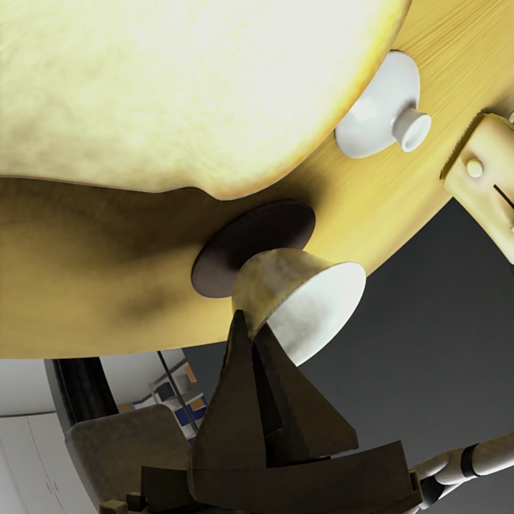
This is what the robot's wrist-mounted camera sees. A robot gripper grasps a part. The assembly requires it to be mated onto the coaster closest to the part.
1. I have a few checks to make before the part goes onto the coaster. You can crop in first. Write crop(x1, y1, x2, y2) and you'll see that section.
crop(80, 160, 370, 450)
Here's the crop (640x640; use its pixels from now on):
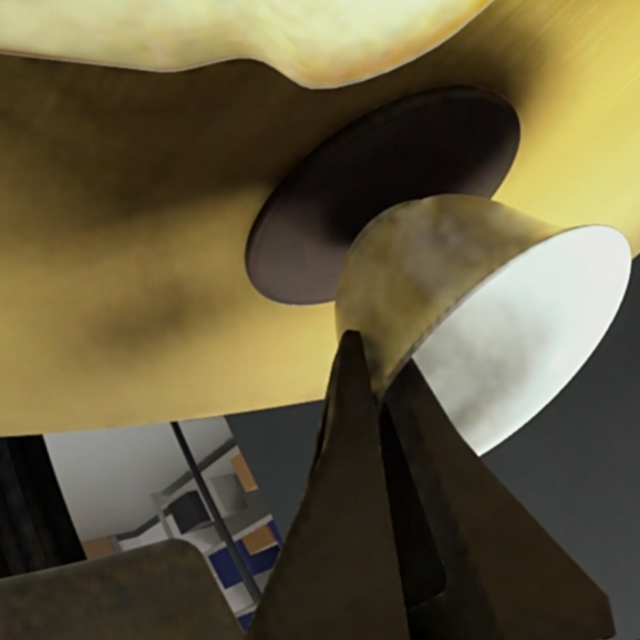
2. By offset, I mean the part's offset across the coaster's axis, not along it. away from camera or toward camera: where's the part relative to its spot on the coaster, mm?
toward camera, 5 mm
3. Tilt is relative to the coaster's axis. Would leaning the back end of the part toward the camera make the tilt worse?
Yes
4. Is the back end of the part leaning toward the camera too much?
Yes
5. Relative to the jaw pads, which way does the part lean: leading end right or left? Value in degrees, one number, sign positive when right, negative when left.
-26
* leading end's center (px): [396, 251]
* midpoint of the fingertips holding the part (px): [365, 345]
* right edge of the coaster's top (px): [523, 128]
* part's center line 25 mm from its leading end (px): [445, 304]
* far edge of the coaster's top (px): [423, 261]
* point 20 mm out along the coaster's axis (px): [428, 263]
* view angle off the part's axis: 52 degrees
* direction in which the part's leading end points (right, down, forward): [-0.53, -0.54, 0.65]
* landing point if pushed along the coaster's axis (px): [374, 218]
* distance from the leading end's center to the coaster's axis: 8 mm
